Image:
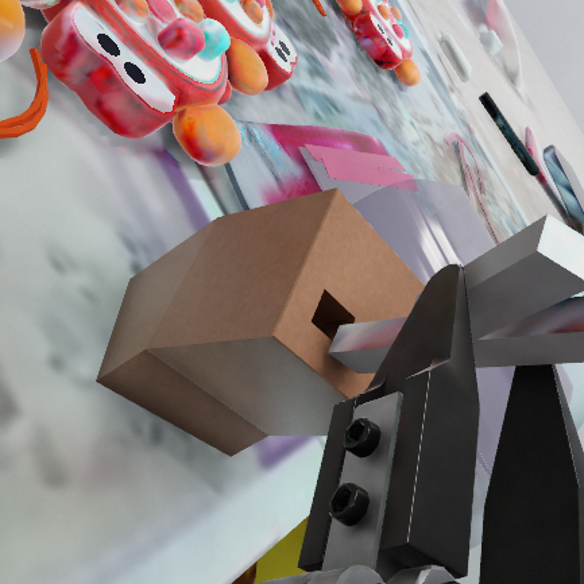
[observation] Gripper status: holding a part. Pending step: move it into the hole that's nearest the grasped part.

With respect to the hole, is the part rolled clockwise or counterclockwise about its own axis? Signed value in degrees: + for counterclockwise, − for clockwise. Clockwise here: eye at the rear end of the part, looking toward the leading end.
1
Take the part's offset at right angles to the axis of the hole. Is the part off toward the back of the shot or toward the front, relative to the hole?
Toward the back
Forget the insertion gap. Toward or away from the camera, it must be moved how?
Toward the camera
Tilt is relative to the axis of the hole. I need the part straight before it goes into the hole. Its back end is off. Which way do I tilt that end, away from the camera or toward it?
Away from the camera.
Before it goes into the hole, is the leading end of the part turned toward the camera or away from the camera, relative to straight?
away
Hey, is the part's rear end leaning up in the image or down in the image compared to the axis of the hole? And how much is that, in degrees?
0 degrees
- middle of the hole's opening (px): (334, 319)
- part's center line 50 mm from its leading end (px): (504, 339)
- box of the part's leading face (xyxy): [327, 325, 367, 373]
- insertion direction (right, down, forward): [-0.81, 0.13, 0.56]
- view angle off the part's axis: 41 degrees
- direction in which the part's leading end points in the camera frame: [-0.73, 0.13, 0.67]
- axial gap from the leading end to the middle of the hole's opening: 2.8 mm
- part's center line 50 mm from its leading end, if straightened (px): (520, 335)
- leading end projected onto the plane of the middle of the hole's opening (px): (340, 350)
